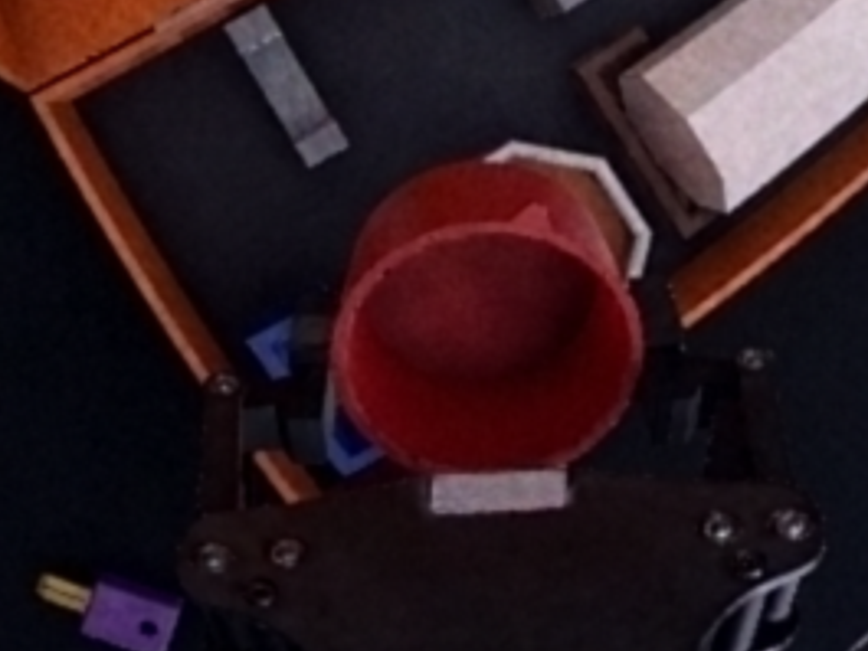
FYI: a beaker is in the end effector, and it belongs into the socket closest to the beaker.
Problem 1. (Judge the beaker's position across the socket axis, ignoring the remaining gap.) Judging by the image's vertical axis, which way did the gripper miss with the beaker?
Up
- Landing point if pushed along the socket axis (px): (437, 236)
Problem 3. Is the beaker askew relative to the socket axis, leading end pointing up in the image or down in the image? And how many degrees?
Up, 10°
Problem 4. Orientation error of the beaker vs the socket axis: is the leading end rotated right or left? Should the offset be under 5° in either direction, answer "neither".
Right
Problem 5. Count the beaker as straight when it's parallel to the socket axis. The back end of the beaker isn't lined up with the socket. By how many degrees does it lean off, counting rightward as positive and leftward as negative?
-9°
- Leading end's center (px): (480, 279)
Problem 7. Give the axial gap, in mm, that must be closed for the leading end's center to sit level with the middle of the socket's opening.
Can't tell exactly at this size: roughly 55 to 86 mm. A closer look would settle it.
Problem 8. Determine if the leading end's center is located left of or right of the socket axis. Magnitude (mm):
Left, 27 mm
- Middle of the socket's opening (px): (532, 261)
